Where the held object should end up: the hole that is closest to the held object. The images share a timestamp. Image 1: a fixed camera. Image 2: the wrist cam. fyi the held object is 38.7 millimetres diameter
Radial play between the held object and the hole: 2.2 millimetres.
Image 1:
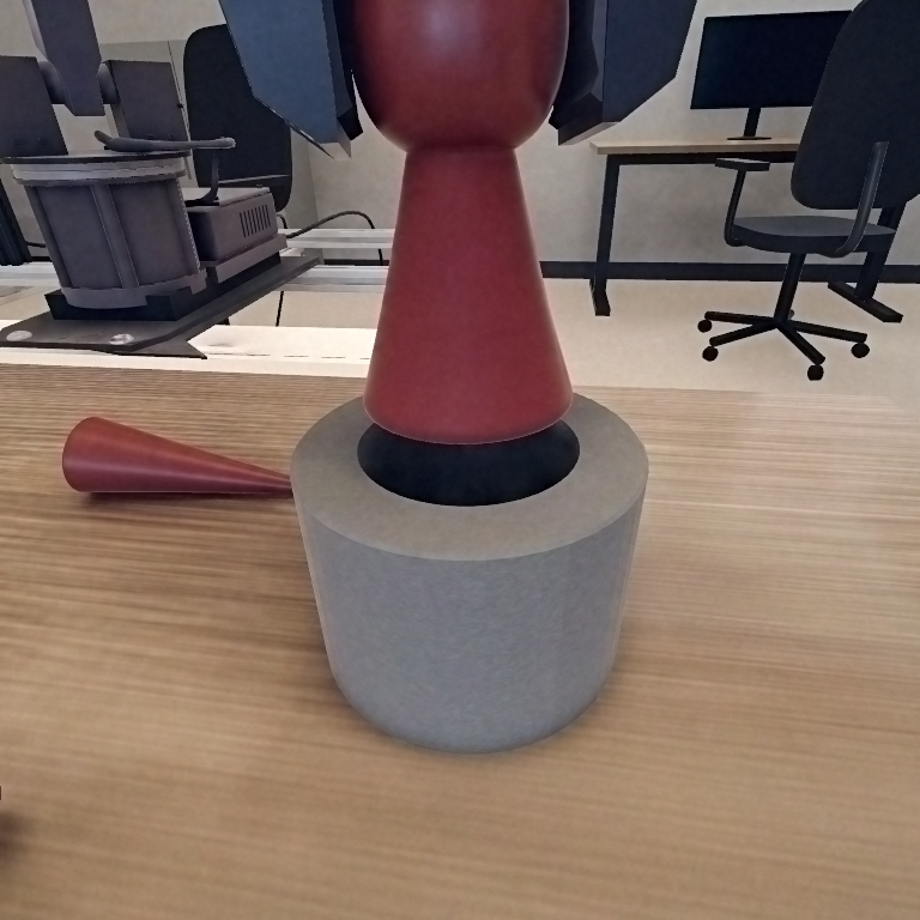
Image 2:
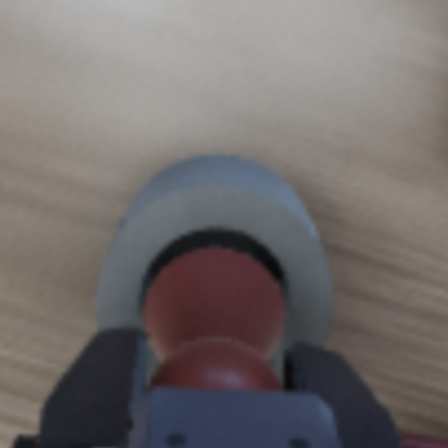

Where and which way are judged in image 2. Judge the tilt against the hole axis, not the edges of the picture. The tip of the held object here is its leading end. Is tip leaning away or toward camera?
toward
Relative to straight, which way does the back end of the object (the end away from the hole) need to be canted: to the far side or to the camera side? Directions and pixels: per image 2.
Camera side
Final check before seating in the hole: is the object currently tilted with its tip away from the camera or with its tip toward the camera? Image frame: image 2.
It is tilted with its tip 4° toward the camera.
